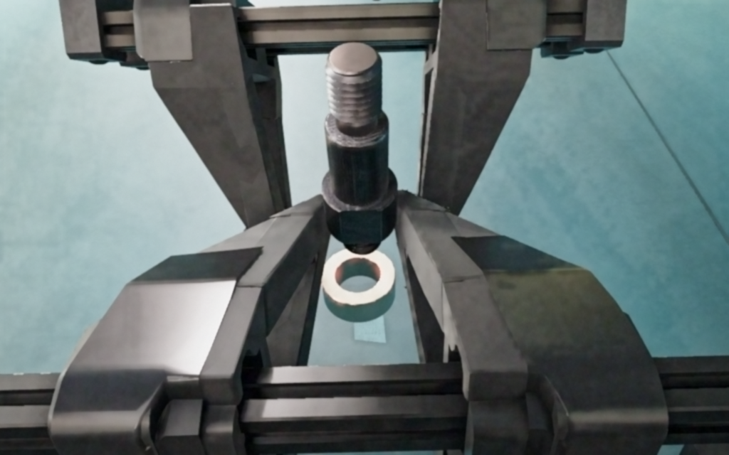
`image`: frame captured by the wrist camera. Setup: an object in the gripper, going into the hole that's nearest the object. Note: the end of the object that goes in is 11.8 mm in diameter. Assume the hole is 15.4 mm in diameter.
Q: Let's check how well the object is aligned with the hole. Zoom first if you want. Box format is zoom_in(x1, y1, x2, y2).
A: zoom_in(240, 80, 500, 340)
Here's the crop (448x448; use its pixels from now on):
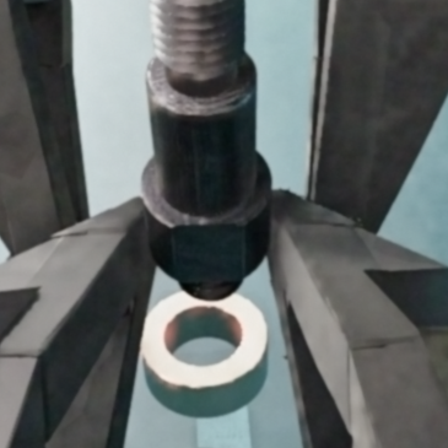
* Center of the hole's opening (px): (203, 335)
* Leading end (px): (209, 278)
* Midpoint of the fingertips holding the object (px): (209, 220)
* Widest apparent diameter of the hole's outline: 79 px
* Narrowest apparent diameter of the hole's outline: 61 px
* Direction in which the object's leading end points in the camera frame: [0.02, 0.58, 0.81]
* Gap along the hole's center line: 21.7 mm
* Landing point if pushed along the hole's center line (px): (215, 356)
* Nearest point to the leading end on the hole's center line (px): (196, 256)

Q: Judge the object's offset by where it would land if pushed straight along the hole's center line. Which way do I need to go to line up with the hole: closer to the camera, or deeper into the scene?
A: Deeper into the scene.

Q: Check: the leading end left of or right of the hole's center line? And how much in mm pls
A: 2.0 mm right

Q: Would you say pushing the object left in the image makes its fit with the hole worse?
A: No

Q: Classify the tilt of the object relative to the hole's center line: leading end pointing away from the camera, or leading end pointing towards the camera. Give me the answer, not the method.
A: Away

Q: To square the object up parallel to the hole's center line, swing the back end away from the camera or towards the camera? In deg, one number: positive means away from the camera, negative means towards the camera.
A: 9

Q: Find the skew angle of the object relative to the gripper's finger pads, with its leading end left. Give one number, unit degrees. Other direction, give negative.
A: 0
